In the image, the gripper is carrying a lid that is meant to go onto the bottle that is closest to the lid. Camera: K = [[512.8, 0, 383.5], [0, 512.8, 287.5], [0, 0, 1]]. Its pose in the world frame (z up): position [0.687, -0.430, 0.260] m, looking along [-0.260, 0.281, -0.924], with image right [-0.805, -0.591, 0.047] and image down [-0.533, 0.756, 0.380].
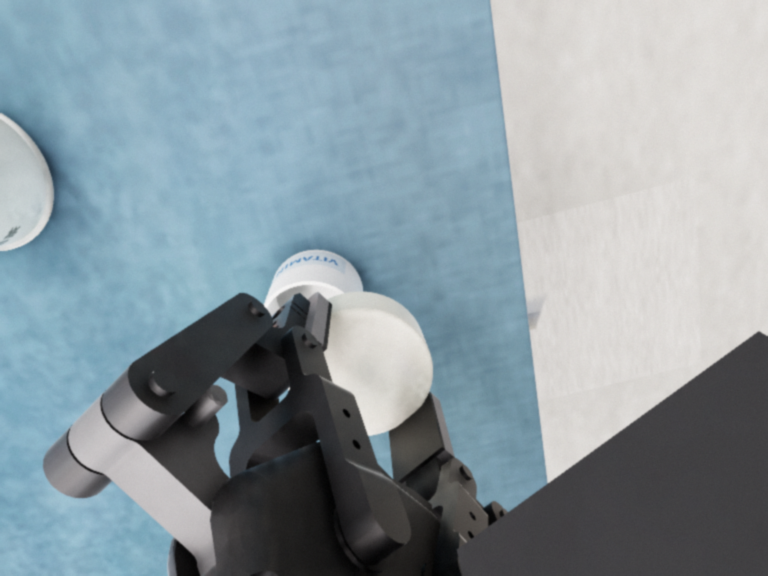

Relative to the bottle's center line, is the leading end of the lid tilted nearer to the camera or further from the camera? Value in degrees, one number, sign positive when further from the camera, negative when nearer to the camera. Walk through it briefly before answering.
Leading end at [359, 352]
10 mm back along its center line: [359, 364]
If it were straight, that would be at [359, 364]
The difference has a component of 0.4 px nearer to the camera
At about 2.26 px/mm, that's 0.4 / 2.26 = 0.2 mm
Its rear end leans asin(0.2 / 10) = 1° that way, so its leading end points further from the camera
Answer: 1

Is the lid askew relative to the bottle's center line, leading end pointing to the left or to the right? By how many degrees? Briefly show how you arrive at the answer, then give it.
Leading end at [359, 352]
10 mm back along its center line: [359, 364]
If it were straight, that would be at [359, 364]
The difference has a component of 0.3 px to the right
At about 2.59 px/mm, that's 0.3 / 2.59 = 0.1 mm
Its rear end leans asin(0.1 / 10) = 1° that way, so its leading end points to the left
Answer: left, 1°

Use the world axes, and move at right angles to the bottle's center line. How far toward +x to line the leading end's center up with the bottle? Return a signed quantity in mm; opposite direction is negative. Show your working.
Move to the right ≈ -21.6 mm, along [-0.87, -0.49, 0.00]
Move further from the camera ≈ 8.2 mm, along [-0.49, 0.87, 0.00]
x: -21.6 × -0.87 + 8.2 × -0.49 = 14.8 mm
Answer: 14.8

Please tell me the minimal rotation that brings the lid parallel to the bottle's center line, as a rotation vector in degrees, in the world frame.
[-1, 0, 0]

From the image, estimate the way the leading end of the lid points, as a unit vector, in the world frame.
[0.00, 0.02, -1.00]

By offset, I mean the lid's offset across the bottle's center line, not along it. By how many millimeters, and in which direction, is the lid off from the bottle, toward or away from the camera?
8.2 mm toward the camera

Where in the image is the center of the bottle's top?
[310, 329]

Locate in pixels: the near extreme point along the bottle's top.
[314, 280]

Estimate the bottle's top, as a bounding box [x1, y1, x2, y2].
[258, 280, 363, 374]

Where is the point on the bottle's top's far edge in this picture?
[307, 374]

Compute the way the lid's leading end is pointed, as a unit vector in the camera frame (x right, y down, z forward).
[-0.06, -0.37, 0.93]

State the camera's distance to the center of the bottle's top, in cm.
24.1 cm

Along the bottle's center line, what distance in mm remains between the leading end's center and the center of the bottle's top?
32.1 mm

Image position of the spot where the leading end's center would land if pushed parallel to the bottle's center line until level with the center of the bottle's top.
[359, 317]
